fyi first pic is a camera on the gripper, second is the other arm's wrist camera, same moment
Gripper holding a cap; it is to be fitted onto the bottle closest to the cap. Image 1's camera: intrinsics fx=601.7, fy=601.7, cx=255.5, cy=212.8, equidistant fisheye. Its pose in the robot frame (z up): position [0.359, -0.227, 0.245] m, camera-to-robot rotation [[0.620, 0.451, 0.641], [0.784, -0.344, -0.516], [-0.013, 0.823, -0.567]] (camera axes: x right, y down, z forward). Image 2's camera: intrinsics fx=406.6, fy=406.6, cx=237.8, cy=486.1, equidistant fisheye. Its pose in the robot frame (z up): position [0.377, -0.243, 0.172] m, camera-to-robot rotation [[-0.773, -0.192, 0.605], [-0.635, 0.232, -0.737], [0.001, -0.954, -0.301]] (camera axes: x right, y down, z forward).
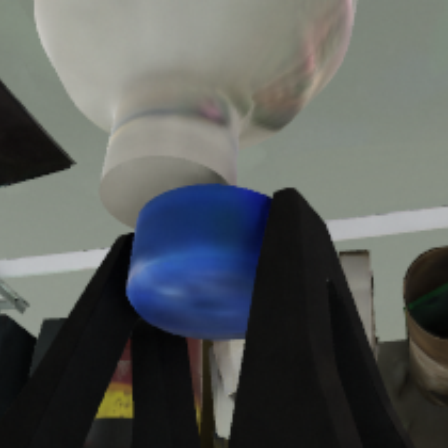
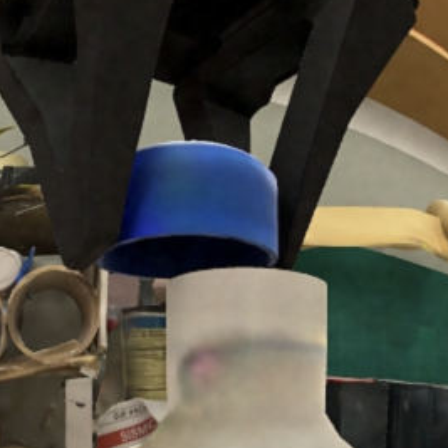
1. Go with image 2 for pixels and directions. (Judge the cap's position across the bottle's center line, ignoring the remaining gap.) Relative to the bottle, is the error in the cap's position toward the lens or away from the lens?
Away from the lens
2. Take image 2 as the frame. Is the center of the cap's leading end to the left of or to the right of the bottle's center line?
left
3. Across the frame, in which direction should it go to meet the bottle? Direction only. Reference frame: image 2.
right
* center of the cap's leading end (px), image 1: (217, 232)
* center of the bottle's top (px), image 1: (167, 200)
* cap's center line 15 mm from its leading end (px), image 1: (212, 310)
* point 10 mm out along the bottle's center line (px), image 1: (161, 249)
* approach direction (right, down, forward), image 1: [0.01, -0.82, 0.57]
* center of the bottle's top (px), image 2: (246, 285)
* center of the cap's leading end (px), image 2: (185, 261)
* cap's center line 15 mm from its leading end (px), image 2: (188, 178)
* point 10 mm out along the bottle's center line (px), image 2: (246, 224)
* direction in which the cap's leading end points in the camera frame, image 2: [-0.01, 0.96, 0.28]
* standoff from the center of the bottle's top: 4 mm
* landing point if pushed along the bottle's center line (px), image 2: (185, 287)
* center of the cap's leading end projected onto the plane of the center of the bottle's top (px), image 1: (218, 211)
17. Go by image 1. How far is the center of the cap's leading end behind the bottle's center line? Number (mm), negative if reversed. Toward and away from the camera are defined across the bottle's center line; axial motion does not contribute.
2
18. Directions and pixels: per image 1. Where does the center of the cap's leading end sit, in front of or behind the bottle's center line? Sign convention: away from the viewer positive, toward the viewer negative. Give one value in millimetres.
2
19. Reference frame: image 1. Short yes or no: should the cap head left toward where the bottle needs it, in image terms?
Yes
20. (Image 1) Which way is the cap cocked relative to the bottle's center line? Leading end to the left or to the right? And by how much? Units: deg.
0 deg
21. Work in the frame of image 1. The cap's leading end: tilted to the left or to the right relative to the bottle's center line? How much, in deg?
0 deg
